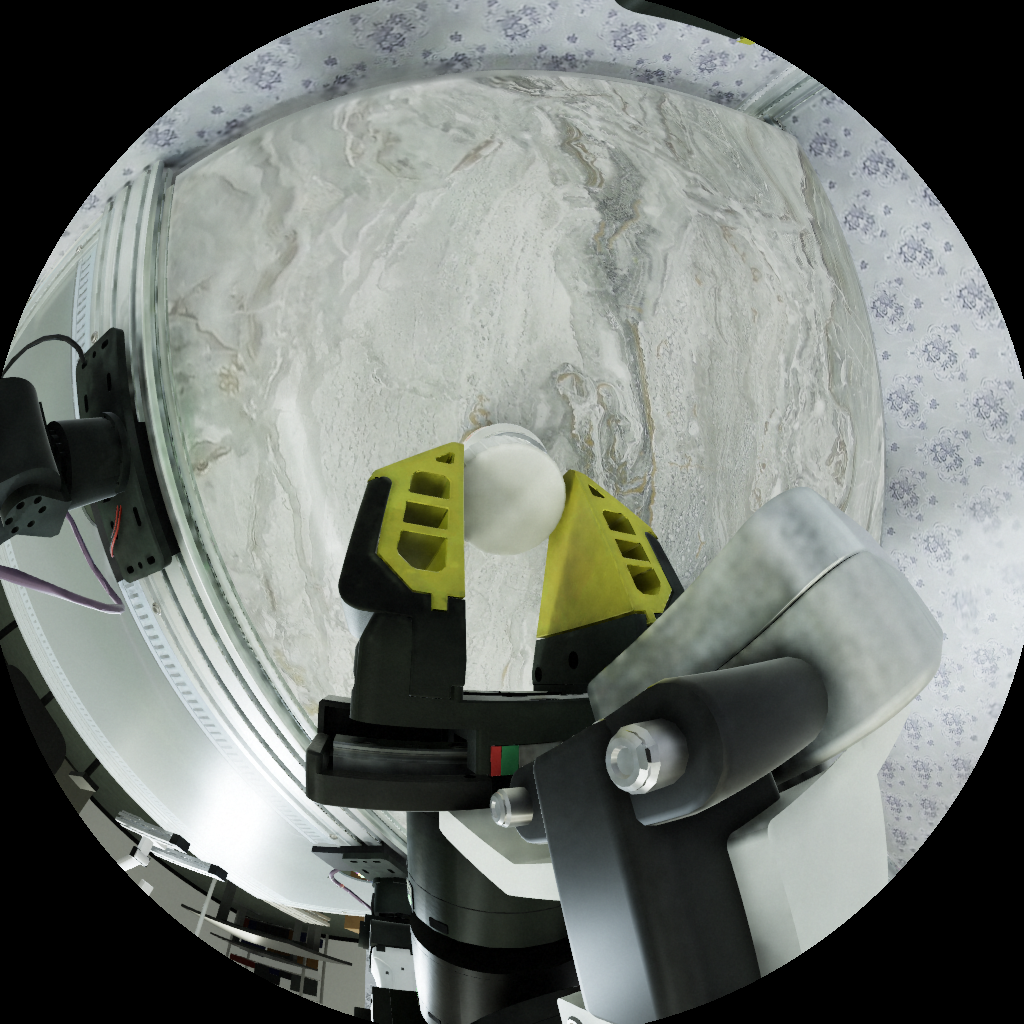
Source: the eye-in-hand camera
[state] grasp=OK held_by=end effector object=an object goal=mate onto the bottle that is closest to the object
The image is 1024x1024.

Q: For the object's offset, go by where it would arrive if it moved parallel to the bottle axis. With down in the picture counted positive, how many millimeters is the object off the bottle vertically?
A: 4 mm

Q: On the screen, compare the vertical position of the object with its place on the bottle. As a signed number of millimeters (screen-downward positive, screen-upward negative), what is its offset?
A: +4 mm

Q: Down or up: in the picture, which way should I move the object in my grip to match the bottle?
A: up

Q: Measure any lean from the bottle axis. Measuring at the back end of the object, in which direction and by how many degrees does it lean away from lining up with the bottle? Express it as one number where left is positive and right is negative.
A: -7°

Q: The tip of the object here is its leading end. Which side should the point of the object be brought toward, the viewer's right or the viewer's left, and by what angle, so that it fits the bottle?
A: The viewer's right, 7°

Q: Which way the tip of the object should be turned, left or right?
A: It should be turned to the right.

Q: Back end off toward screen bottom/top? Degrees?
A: Toward screen bottom, 7°

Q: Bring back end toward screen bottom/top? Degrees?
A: Toward screen top, 7°

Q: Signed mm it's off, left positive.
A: 6 mm

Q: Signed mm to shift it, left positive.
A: -6 mm

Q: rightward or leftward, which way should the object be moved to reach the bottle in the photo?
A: rightward
